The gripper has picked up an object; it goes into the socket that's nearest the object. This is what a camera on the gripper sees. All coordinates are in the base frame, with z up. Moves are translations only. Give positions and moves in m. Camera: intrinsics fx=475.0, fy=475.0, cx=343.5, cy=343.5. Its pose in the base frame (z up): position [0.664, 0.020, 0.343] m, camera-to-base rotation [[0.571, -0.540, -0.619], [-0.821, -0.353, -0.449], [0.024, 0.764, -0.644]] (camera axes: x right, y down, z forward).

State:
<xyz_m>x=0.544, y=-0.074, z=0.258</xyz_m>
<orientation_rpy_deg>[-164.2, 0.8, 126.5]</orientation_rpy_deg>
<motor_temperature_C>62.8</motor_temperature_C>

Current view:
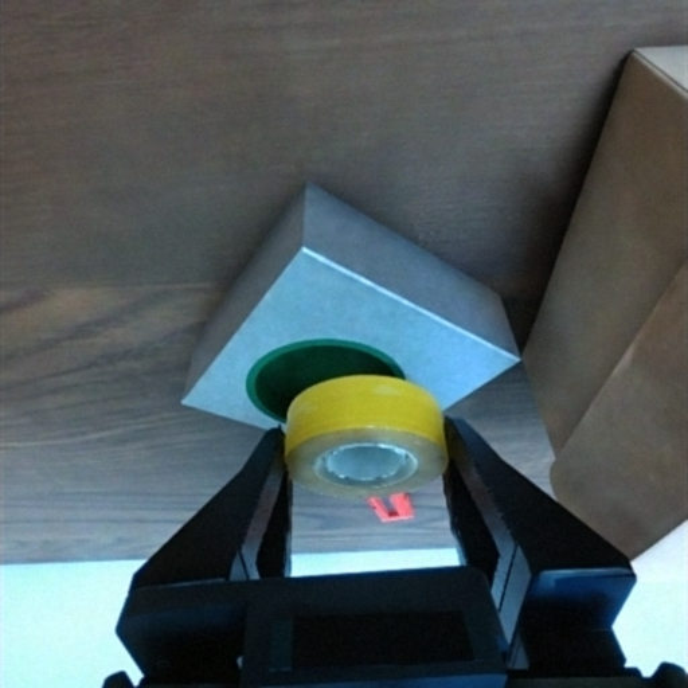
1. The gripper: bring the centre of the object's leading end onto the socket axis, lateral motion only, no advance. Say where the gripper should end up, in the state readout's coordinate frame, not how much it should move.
x=0.531, y=-0.066, z=0.258
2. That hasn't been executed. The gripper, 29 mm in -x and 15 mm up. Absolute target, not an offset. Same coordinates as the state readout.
x=0.515, y=-0.074, z=0.273
